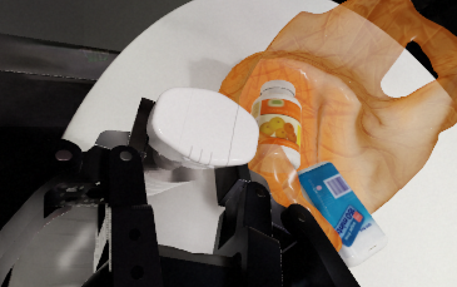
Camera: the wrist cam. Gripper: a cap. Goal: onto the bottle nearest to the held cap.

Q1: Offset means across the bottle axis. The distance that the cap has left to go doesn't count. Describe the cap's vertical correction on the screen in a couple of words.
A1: Move it down
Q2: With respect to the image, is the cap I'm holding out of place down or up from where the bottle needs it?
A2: up
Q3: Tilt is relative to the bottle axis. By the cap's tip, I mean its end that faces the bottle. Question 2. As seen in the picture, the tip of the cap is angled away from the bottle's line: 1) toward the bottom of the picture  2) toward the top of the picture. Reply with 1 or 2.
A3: 2
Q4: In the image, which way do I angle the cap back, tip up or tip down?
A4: Tip down
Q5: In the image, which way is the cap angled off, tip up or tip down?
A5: Tip up
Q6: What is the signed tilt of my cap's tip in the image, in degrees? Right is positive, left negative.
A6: 3°
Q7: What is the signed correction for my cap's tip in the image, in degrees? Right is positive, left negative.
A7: -3°
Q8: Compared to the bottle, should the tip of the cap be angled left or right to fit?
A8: Left.
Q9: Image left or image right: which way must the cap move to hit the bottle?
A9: Image left
